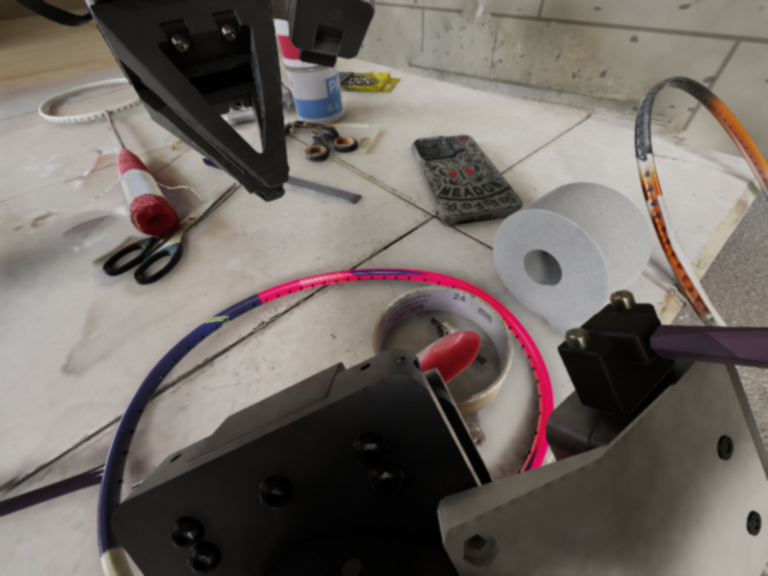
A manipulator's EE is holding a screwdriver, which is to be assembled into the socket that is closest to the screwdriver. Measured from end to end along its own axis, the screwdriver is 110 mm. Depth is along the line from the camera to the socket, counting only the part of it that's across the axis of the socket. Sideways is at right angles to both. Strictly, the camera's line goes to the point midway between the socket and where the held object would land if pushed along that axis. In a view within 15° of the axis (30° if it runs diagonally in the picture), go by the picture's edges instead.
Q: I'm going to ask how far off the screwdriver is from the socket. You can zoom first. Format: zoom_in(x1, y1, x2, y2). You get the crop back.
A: zoom_in(350, 240, 590, 480)
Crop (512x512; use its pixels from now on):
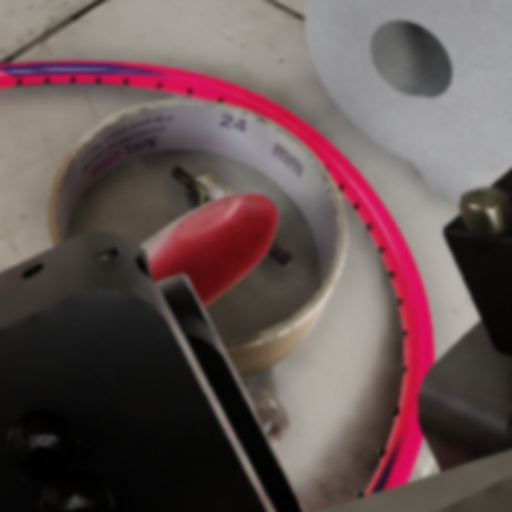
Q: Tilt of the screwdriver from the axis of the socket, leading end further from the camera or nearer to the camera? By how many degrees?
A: nearer, 3 degrees
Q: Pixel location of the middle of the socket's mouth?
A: (409, 60)
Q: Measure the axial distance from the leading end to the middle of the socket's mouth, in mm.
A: 64 mm
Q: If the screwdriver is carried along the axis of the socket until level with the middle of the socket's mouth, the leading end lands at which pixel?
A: (426, 88)
